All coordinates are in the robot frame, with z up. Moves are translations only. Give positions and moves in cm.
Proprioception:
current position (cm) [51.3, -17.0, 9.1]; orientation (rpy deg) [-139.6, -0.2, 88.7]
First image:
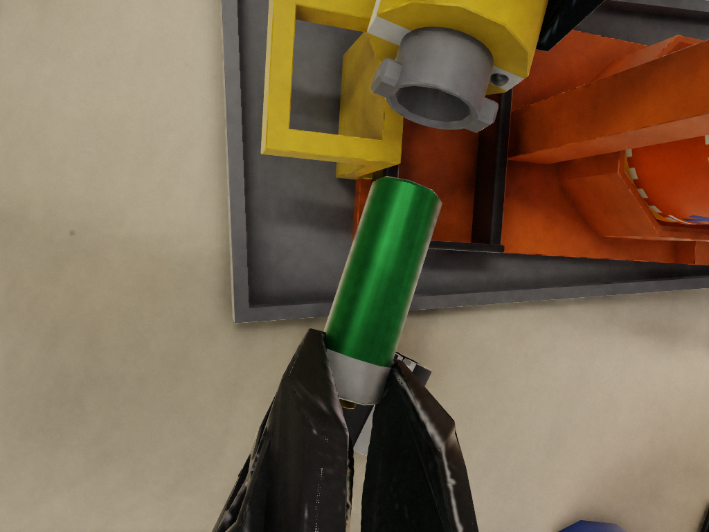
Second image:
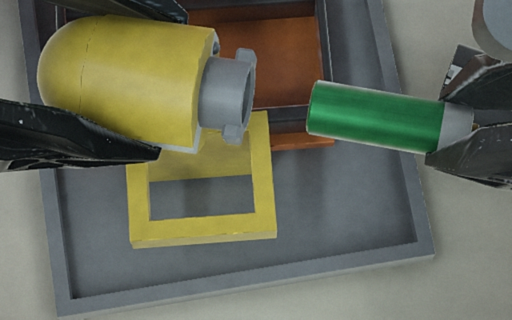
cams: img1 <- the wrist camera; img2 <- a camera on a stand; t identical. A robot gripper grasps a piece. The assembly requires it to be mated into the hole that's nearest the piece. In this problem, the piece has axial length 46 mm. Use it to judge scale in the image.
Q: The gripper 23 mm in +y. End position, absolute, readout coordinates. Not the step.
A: [51.3, -14.7, 9.1]
